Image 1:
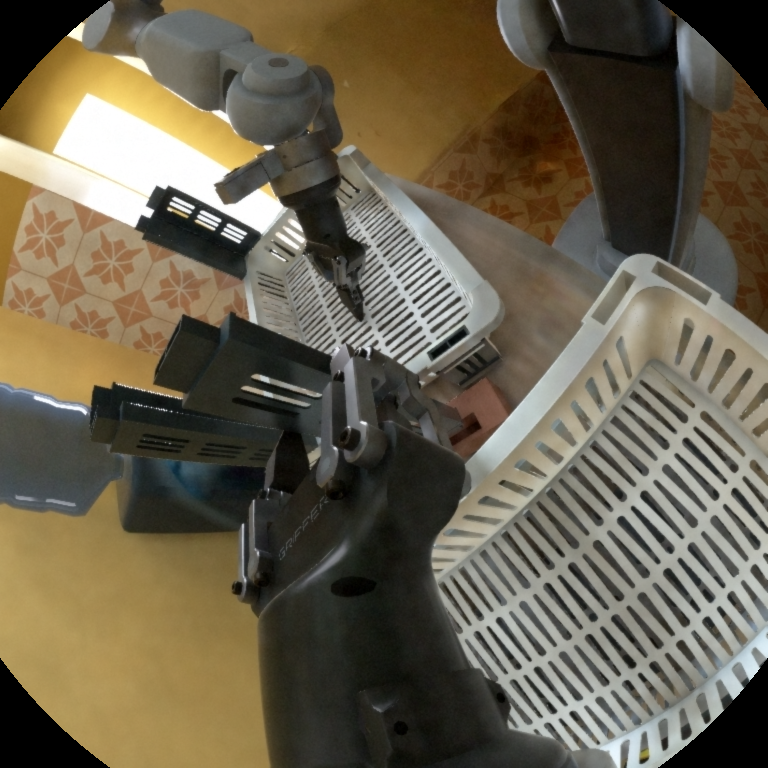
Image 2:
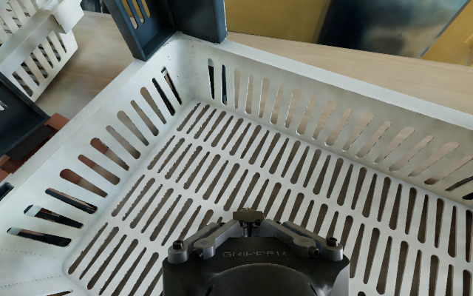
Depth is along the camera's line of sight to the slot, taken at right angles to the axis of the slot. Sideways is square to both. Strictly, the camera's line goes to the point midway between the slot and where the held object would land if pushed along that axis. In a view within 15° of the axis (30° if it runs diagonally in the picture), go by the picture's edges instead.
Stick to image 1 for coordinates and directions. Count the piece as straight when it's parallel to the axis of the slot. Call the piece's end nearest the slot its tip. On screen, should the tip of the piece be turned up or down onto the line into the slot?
up
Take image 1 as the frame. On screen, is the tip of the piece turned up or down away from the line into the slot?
down
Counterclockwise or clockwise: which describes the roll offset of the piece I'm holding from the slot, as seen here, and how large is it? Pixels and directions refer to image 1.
Clockwise, 2°.
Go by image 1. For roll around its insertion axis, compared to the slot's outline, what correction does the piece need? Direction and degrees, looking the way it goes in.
Counterclockwise 2°
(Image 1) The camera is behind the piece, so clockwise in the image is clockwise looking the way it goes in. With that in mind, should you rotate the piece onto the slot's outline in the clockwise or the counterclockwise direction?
Rotate it in the counterclockwise direction.
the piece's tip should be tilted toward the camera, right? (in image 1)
no
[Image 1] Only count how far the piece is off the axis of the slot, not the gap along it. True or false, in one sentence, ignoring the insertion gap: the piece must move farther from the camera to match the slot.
False, it must not move farther from the camera.
